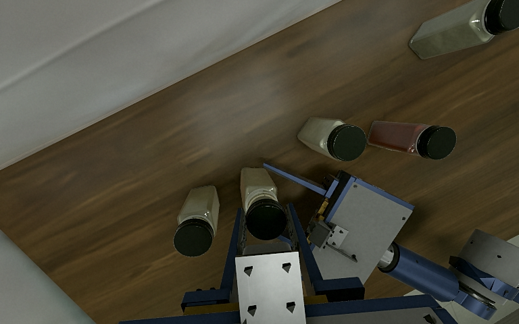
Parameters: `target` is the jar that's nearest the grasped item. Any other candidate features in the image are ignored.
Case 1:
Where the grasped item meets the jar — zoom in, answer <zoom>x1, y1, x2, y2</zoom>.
<zoom>220, 160, 320, 260</zoom>
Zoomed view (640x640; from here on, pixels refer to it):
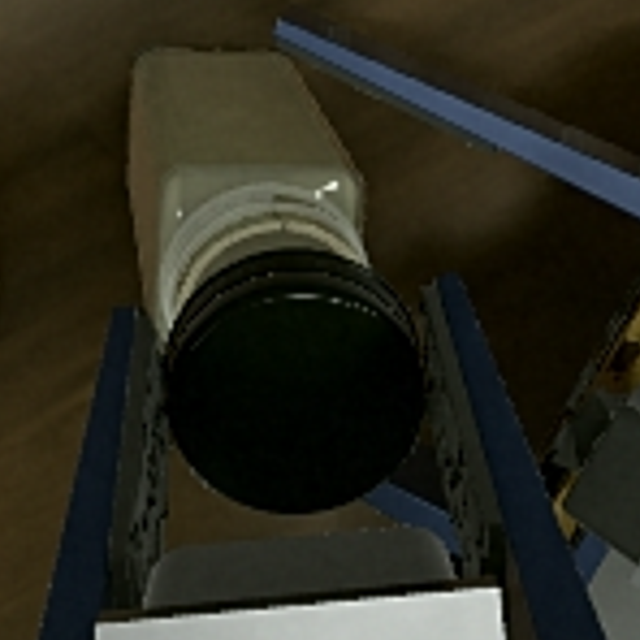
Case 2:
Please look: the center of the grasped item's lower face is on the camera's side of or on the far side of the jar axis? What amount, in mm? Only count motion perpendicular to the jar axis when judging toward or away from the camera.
1 mm to the camera's side
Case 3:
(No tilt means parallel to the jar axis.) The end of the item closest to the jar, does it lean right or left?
It leans right.
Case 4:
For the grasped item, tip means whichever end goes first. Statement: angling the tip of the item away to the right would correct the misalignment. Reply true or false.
false
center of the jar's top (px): [275, 314]
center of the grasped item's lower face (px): [292, 362]
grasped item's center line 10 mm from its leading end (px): [296, 397]
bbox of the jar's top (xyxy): [174, 220, 373, 404]
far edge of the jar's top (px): [304, 399]
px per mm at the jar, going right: 5.7
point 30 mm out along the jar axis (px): [307, 409]
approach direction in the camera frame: [-0.15, -0.25, 0.96]
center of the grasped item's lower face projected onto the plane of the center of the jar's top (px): [274, 310]
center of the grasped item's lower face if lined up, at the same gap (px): [292, 366]
